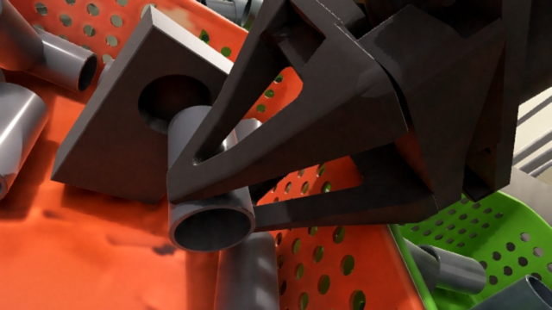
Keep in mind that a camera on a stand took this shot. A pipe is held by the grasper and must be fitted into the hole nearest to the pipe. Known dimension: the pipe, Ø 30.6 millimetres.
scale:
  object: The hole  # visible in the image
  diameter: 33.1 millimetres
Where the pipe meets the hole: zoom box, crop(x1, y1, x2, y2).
crop(60, 70, 290, 300)
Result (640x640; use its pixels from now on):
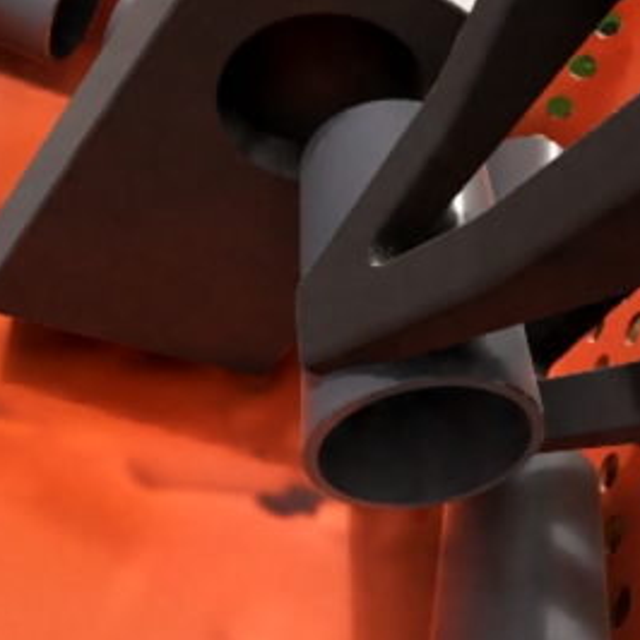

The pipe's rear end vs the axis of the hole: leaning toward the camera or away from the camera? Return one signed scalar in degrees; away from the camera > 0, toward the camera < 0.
+1

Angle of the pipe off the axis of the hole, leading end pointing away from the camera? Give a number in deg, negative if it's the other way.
-1

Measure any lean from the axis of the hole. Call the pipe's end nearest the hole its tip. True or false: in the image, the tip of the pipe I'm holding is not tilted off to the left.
True

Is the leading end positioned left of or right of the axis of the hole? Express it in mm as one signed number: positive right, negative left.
+8.3

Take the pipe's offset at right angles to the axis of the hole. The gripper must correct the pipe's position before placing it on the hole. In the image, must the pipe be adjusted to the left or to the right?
To the left

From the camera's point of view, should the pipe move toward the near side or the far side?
Toward the near side.

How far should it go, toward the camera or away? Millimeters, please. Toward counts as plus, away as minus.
+12.0 mm

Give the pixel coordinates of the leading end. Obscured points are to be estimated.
(394, 172)

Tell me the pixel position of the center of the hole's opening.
(327, 104)

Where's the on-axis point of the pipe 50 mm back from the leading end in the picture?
(424, 415)

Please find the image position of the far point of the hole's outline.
(346, 180)

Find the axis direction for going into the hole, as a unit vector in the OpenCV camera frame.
[-0.32, -0.67, 0.67]

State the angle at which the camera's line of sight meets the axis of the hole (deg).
34°

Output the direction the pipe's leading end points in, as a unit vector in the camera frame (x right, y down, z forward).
[-0.24, -0.70, 0.68]

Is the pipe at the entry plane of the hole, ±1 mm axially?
no

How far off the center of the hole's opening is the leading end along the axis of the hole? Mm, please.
5.9 mm

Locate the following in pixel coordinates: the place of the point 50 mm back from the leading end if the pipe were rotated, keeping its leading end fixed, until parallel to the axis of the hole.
(455, 405)

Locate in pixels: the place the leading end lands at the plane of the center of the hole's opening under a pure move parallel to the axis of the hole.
(389, 151)

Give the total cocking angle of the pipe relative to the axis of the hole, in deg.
5°
